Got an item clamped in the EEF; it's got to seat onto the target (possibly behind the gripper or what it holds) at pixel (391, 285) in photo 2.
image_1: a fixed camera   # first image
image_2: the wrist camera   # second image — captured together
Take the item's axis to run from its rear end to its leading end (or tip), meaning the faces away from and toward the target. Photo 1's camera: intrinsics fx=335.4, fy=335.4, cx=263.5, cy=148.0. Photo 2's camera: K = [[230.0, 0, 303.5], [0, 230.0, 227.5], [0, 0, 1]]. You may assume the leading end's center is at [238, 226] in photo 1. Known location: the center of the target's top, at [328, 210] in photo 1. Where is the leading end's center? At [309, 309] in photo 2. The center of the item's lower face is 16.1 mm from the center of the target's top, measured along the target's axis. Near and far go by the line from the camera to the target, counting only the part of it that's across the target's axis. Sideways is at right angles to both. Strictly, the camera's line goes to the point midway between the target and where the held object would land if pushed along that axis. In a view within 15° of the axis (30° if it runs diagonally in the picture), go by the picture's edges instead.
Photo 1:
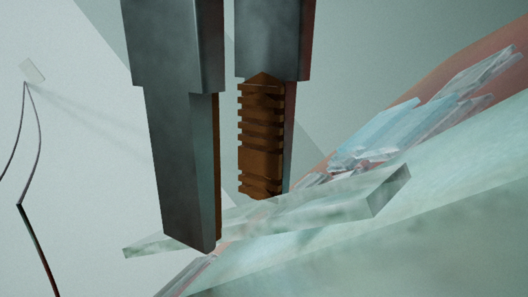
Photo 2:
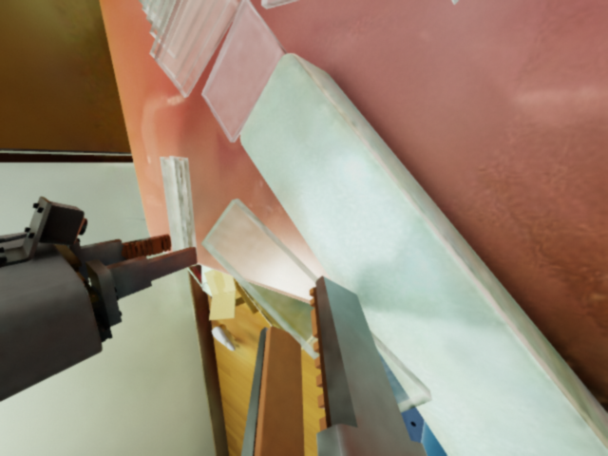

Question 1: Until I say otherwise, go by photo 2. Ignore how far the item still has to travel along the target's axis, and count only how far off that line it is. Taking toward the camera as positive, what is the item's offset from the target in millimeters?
-23.0 mm
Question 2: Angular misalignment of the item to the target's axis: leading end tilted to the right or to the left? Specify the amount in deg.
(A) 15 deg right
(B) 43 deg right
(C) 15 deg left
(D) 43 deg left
C
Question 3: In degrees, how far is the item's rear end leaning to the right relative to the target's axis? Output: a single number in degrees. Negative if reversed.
15
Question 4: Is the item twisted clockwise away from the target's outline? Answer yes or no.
No
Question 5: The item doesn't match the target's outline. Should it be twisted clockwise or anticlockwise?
clockwise
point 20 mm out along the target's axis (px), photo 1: [291, 163]
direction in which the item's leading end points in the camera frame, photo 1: [0.36, 0.93, -0.01]
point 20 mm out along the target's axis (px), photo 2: [371, 313]
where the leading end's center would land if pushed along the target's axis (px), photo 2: [330, 291]
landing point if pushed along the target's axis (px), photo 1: [271, 269]
